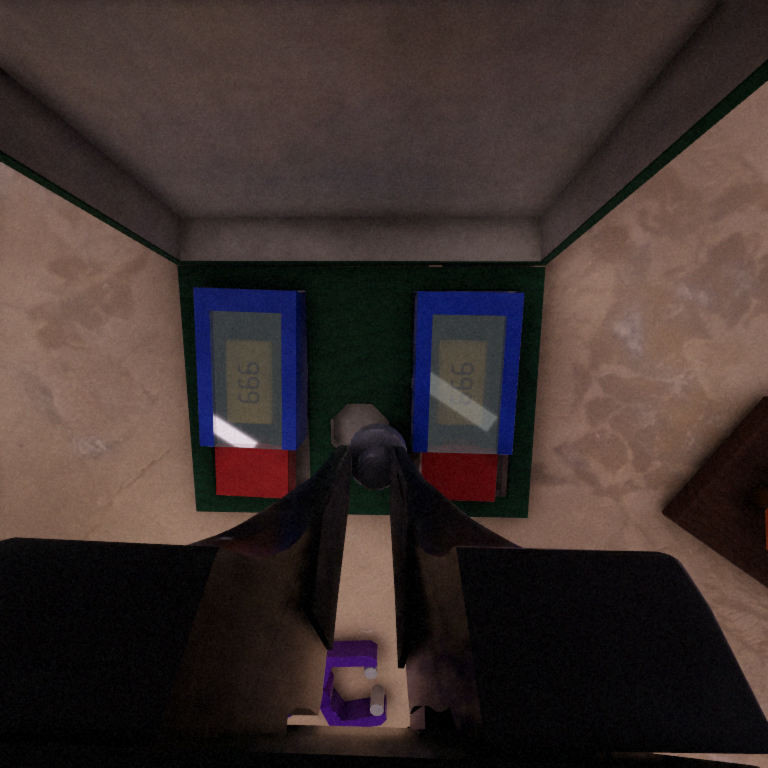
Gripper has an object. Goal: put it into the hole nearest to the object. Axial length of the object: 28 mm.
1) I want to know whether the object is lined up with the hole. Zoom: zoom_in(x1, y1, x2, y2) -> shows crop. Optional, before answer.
zoom_in(300, 350, 460, 510)
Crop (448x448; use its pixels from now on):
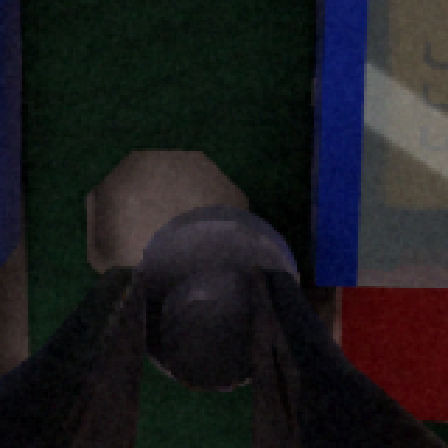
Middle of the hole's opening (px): (166, 231)
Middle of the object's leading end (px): (217, 283)
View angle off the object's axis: 17 degrees
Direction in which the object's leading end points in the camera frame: [0.01, -0.10, 0.99]
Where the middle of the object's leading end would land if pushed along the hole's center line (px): (222, 249)
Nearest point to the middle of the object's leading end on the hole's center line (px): (155, 263)
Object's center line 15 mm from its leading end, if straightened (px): (212, 317)

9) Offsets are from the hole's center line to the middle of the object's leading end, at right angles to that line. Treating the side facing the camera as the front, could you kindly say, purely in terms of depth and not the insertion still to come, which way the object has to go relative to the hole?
Toward the front

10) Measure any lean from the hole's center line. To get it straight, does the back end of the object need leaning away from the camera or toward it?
Away from the camera

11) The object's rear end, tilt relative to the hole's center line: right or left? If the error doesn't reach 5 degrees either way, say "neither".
neither
